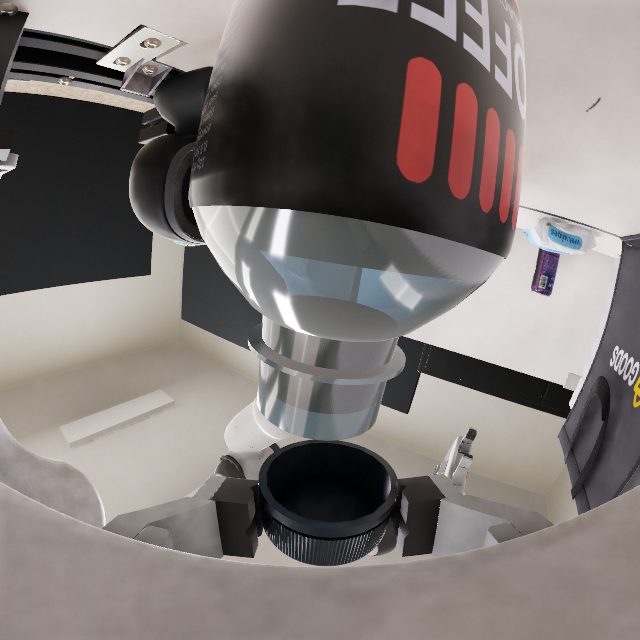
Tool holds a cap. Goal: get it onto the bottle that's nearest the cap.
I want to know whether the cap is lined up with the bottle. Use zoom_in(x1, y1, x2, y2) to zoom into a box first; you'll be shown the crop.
zoom_in(190, 300, 530, 640)
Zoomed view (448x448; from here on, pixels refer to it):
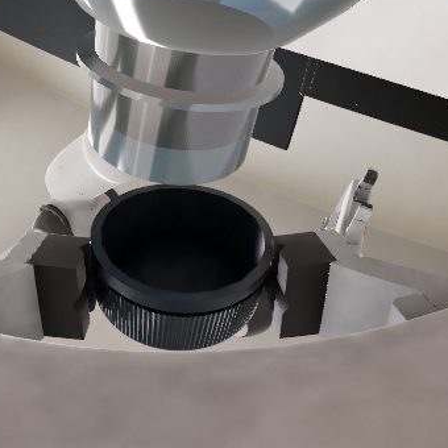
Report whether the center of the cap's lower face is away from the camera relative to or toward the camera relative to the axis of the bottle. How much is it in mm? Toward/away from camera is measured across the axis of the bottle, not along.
Toward, 7.4 mm
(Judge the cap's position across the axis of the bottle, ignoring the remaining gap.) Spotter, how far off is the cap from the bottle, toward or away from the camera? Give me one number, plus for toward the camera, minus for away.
+7.4 mm
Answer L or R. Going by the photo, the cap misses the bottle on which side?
R
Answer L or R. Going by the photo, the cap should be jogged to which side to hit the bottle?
L
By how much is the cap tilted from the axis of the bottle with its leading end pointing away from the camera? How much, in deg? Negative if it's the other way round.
4
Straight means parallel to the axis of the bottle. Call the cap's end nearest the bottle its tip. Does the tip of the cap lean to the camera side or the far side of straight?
It leans to the far side, by 4°.
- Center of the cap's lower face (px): (183, 232)
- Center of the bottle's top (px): (168, 135)
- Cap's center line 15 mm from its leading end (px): (178, 278)
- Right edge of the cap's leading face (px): (274, 239)
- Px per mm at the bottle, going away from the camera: 2.5
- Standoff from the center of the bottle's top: 19.2 mm
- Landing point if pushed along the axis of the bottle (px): (200, 161)
